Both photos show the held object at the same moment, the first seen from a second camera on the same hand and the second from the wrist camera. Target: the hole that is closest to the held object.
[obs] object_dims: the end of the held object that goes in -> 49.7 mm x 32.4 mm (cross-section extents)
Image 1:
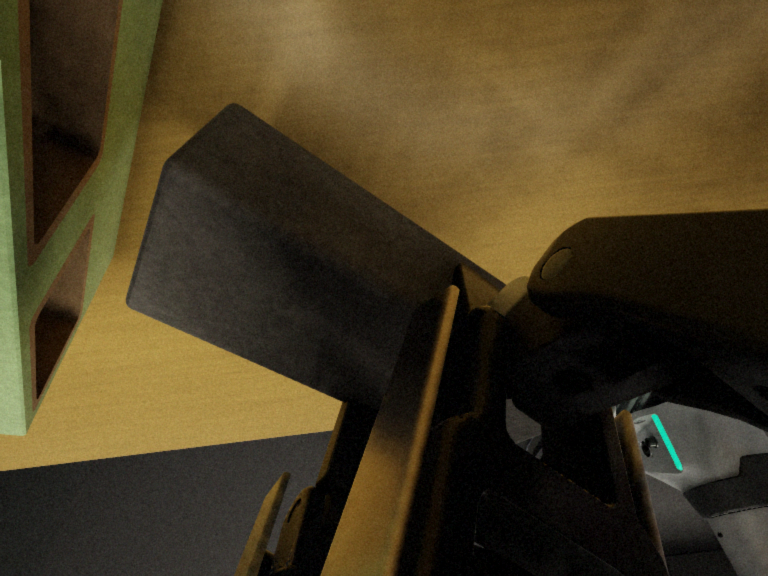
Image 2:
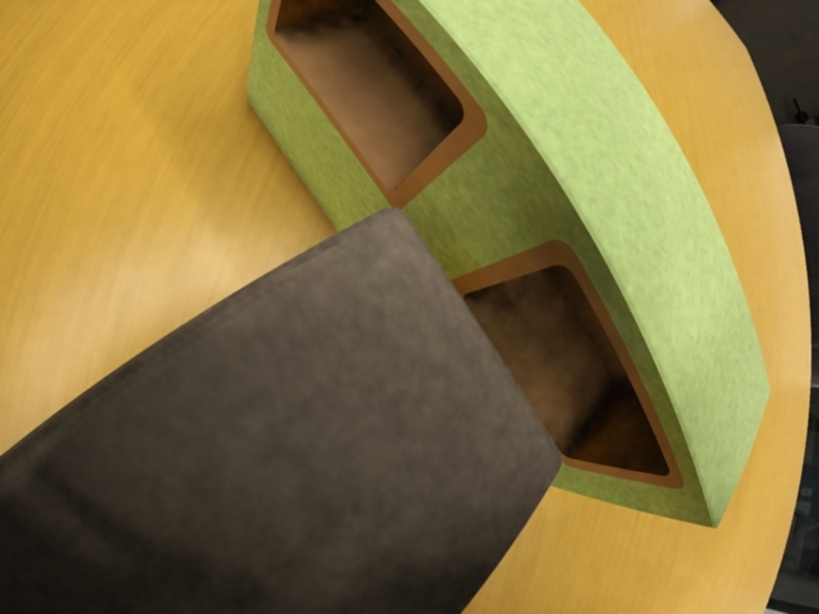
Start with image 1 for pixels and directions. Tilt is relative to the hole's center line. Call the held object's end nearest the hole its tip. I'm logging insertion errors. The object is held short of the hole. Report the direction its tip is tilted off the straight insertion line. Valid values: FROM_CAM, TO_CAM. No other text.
FROM_CAM
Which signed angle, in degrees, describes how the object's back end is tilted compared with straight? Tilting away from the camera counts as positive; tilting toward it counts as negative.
-9.2°
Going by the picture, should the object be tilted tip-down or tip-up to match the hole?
tip-down
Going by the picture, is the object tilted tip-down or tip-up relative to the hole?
tip-up
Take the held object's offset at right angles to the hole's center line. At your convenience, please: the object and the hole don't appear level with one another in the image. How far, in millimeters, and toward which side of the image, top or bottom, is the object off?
Toward the bottom, 14 mm
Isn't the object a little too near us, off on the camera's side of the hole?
No
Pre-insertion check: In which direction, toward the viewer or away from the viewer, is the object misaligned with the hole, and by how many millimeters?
Away from the viewer, 17 mm
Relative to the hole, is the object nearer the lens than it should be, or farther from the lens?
Farther
